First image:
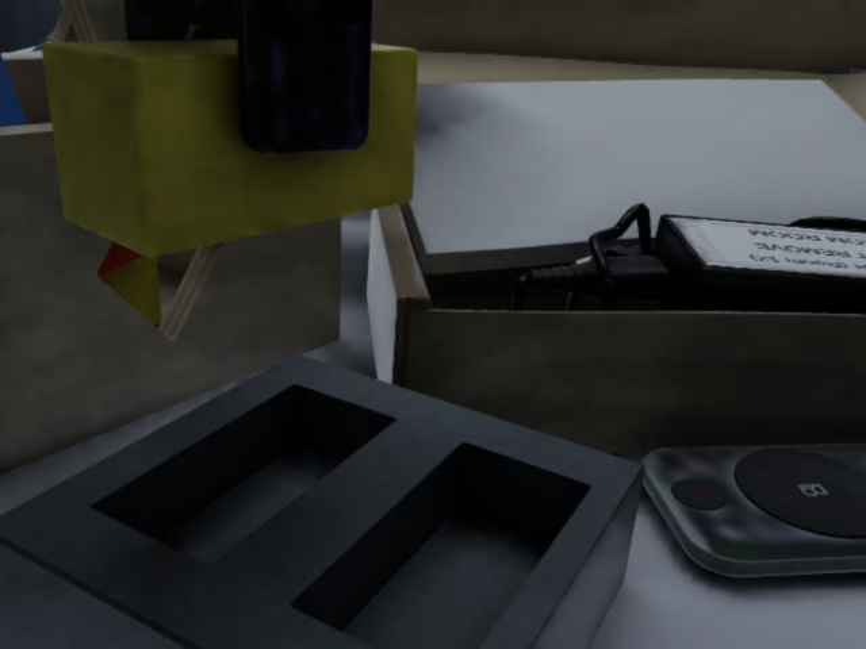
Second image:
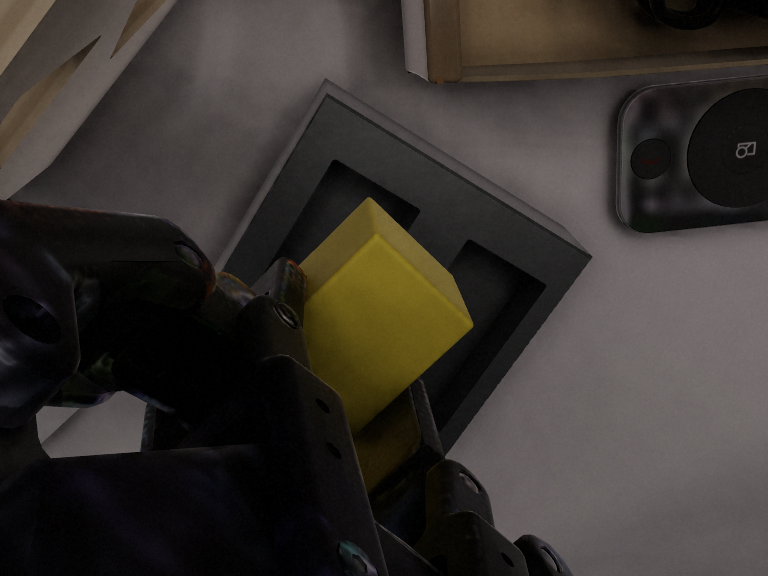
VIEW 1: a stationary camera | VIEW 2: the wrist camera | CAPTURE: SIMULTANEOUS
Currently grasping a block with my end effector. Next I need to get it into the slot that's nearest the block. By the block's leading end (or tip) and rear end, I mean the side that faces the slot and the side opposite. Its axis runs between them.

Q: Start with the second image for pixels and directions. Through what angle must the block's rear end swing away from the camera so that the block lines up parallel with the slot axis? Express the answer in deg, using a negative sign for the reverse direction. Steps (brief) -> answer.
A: If it were straight, the block would be seen about 24° from end-on
It's seen about 23° from end-on
Its rear end leans 24 - 23 = 1° nearer to the camera, so its leading end points further from the camera
Answer: 1
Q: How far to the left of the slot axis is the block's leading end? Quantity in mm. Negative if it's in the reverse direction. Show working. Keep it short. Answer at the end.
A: Leading end at [324, 321], slot at [324, 269]
Gap along the axis ≈ 50.4 mm
Pushed straight in, it lands at [321, 251]
Its miss has a component of 2.4 px to the left
Scale that way ≈ 3.42 px/mm
Offset = 2.4 / 3.42 = 0.7 mm
Answer: 0.7
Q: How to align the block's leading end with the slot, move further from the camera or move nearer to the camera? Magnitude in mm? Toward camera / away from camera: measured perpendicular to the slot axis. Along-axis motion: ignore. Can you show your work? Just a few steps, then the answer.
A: The second image: leading end at [324, 321], slot at [324, 269]
The first image: leading end at [252, 210], slot at [259, 458]
Let g be the gap along the axis, d the offset away from the second image's camera, and s the offset to the right in the second image
s ≈ -0.7 mm
In the second image it looks 12.3 mm out along the axis: 0.35 g + 0.94 d = 12.3
In the first image it looks 45.5 mm out along the axis: 0.84 g - 0.53 d - 0.09 s = 45.5
Solving: g = 50.5 mm, d = -5.7 mm
Answer: further, 5.7 mm
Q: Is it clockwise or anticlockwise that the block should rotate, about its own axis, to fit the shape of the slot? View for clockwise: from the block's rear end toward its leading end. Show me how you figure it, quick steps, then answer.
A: Across its leading end, its midline runs from [279, 283] to [366, 358]
Matched to the slot, that would run from [271, 293] to [374, 349]
So it's rolled about 13° clockwise
Answer: anticlockwise
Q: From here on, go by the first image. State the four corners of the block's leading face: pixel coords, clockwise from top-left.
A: [62, 220], [323, 176], [414, 201], [147, 259]
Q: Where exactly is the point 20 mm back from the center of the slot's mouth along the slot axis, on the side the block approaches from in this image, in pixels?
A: [256, 370]
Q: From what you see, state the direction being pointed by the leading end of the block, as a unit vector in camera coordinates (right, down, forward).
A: [-0.04, 0.92, 0.38]
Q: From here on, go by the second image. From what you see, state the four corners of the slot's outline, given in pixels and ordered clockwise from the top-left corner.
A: [333, 158], [421, 210], [316, 369], [231, 325]
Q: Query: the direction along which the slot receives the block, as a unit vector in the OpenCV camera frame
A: [-0.08, -0.37, 0.93]
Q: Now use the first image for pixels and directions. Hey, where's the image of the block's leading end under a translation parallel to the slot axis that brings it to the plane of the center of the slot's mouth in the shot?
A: [260, 443]
